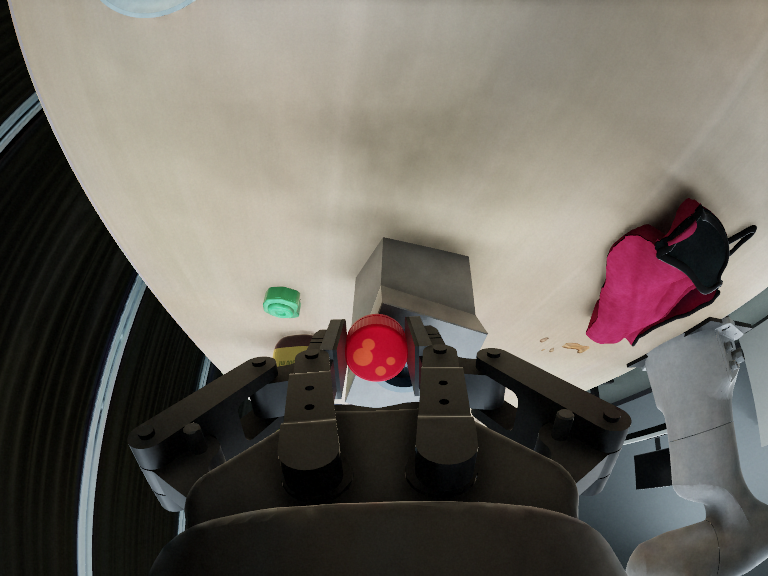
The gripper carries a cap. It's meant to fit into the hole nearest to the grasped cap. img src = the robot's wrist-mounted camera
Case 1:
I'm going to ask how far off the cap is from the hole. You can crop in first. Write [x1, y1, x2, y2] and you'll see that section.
[260, 210, 460, 410]
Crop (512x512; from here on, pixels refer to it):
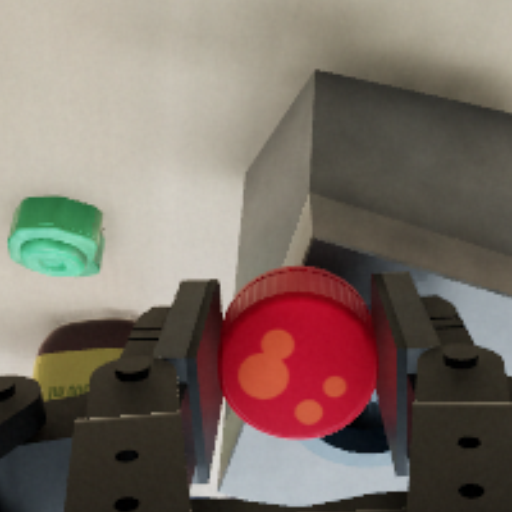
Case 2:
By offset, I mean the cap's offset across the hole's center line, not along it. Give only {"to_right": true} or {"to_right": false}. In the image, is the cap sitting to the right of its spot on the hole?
{"to_right": false}
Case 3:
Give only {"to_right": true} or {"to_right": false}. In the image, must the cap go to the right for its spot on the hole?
{"to_right": true}
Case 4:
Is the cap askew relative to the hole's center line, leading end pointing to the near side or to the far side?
far side
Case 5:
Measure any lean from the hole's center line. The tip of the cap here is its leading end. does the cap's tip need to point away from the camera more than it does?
no
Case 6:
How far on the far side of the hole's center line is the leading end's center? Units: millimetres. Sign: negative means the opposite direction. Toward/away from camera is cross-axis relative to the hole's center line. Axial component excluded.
-16.9
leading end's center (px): [297, 338]
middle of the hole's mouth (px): [373, 390]
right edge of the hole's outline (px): [451, 380]
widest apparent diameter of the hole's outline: 158 px
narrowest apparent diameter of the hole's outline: 131 px
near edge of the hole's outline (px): [367, 321]
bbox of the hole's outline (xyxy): [295, 321, 451, 453]
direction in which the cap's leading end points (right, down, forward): [-0.04, -0.21, 0.98]
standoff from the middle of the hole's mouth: 4.9 mm
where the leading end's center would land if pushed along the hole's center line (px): [297, 326]
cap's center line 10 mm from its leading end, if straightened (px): [298, 364]
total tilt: 7°
